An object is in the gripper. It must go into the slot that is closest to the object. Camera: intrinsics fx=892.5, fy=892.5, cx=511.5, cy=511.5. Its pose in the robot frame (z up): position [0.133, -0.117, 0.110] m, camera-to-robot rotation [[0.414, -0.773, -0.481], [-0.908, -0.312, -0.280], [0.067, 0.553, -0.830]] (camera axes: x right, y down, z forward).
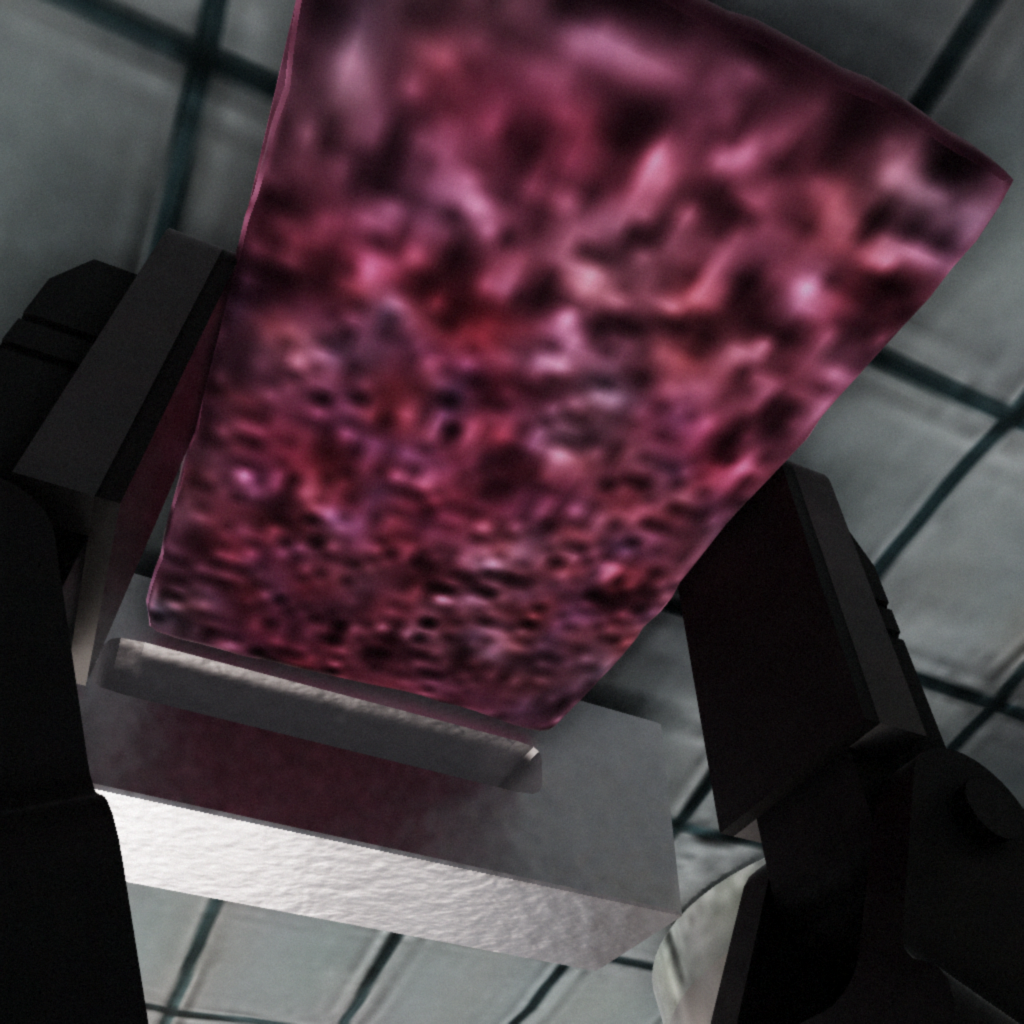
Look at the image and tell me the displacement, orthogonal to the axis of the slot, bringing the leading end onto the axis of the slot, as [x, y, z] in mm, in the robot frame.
[-1.3, 2.1, 6.1]
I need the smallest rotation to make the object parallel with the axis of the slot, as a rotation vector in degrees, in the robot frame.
[0, -2, 0]
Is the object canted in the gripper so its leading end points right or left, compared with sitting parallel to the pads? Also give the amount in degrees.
left, 1°
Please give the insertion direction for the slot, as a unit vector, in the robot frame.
[-0.98, 0.00, -0.21]
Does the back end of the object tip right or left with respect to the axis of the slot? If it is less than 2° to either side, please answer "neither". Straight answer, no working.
neither
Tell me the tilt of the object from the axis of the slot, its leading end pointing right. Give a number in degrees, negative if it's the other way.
1
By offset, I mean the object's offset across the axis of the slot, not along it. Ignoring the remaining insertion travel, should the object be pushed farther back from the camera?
No.
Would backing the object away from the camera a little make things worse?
Yes
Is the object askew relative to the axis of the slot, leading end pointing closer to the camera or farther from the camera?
closer
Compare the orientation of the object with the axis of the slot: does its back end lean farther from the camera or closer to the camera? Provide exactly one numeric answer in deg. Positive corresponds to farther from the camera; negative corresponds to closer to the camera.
2
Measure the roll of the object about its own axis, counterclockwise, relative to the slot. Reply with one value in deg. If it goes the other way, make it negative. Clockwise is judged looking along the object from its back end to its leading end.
0
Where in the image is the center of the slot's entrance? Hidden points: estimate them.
(335, 719)
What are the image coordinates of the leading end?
(362, 676)
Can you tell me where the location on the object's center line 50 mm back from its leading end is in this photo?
(504, 423)
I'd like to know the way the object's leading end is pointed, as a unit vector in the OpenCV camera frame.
[-0.41, 0.66, 0.62]
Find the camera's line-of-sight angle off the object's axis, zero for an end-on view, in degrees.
38°
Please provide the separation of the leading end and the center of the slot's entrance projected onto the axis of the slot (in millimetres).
2.6 mm
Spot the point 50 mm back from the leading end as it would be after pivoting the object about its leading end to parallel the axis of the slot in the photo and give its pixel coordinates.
(506, 433)
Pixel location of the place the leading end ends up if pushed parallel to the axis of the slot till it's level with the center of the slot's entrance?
(356, 685)
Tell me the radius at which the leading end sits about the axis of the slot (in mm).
6.6 mm
